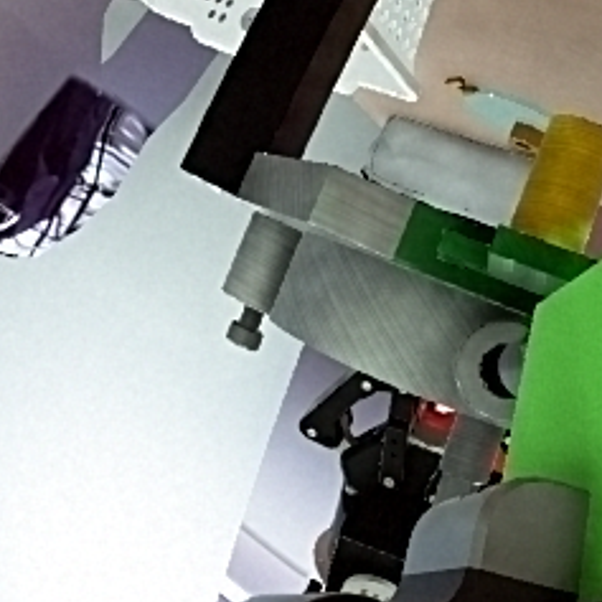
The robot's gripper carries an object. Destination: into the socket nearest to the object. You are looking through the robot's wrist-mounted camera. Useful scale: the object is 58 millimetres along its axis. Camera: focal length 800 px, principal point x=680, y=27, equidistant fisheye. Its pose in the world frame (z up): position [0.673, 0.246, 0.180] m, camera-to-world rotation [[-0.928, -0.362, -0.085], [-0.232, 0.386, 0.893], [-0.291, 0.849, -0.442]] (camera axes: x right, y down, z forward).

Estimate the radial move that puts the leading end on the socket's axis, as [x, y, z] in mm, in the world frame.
[1.9, 0.0, 1.1]

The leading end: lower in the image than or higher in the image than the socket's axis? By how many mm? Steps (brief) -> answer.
Leading end at x=525, y=369, socket at x=507, y=370
Gap along the axis ≈ 26.9 mm
Pushed straight in, it lands at x=518, y=369
Its miss has a component of 2.5 px up in the image
Scale that way ≈ 5.07 px/mm
Offset = 2.5 / 5.07 = 0.5 mm
Final answer: Higher, 0.5 mm

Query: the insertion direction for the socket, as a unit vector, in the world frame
[0.00, 1.00, 0.02]

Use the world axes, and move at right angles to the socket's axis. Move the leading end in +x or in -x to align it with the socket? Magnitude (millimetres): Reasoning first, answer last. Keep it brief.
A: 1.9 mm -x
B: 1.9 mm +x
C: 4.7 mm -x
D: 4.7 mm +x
Move right ≈ -2.1 mm, along [-0.96, 0.01, -0.29]
Move down in the image ≈ 0.5 mm, along [-0.29, -0.02, 0.96]
x: -2.1 × -0.96 + 0.5 × -0.29 = 1.9 mm
Final answer: B

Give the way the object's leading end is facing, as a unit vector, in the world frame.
[0.33, 0.90, 0.29]
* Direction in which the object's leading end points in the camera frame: [-0.60, 0.47, 0.64]
